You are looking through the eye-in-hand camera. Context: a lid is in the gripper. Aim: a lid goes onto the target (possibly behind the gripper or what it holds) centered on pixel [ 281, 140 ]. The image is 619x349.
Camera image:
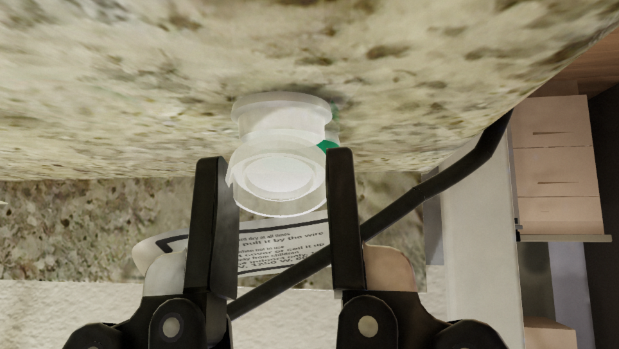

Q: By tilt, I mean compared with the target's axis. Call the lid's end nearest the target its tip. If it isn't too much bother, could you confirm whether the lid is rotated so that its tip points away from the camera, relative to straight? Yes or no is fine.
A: Yes

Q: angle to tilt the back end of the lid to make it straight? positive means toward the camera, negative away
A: -28°

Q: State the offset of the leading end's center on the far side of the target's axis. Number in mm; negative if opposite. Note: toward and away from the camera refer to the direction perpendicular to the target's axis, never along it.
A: -2.3
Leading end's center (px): (279, 170)
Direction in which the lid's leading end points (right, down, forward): [0.01, -0.81, 0.59]
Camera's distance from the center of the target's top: 11.1 cm
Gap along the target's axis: 10.0 mm
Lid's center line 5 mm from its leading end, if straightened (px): (279, 186)
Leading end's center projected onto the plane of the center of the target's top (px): (279, 138)
